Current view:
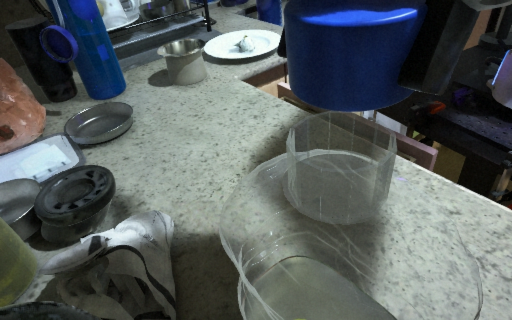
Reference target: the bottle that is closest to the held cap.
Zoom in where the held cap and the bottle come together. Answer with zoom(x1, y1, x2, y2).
zoom(220, 0, 470, 250)
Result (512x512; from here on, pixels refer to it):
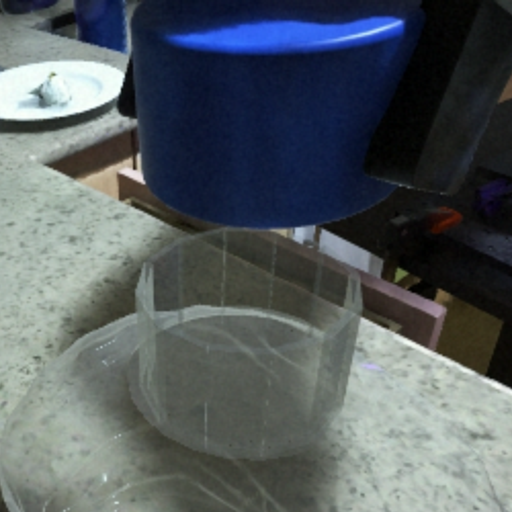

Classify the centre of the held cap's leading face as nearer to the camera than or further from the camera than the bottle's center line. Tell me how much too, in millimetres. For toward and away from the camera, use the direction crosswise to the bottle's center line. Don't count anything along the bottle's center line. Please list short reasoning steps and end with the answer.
Bottom at [268, 164], bottle at [246, 282]
Gap along the axis ≈ 14.6 mm
Pushed straight on, it lands at [262, 239]
Its miss has a component of 43.3 px further from the camera
Scale that way ≈ 3.2 px/mm
Offset = 43.3 / 3.2 = 13.5 mm
Final answer: 13.5 mm further

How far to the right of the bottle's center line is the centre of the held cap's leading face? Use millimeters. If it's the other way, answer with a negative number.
2.2

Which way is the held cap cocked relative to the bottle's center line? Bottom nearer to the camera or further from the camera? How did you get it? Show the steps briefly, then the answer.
Bottom at [268, 164]
20 mm back along its center line: [274, 40]
If it were straight, that would be at [278, 38]
The difference has a component of 1.4 px nearer to the camera
At about 2.08 px/mm, that's 1.4 / 2.08 = 0.7 mm
Its back end leans asin(0.7 / 20) = 2° that way, so its bottom points further from the camera
Final answer: Further

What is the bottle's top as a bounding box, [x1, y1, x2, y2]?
[137, 227, 361, 353]

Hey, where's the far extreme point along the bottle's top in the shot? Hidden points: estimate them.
[250, 226]

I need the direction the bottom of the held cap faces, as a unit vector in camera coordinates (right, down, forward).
[0.14, 0.76, 0.64]

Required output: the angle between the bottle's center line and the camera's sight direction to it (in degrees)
55
